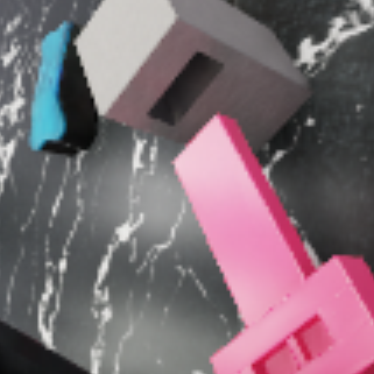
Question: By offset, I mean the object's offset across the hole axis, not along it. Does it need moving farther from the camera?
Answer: No.
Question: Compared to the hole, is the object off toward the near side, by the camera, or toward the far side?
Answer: Toward the far side, 9 mm.
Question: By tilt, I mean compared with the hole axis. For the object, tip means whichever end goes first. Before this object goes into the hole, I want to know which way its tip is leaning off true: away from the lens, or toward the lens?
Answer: Toward the lens
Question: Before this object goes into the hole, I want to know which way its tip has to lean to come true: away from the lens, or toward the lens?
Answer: Away from the lens
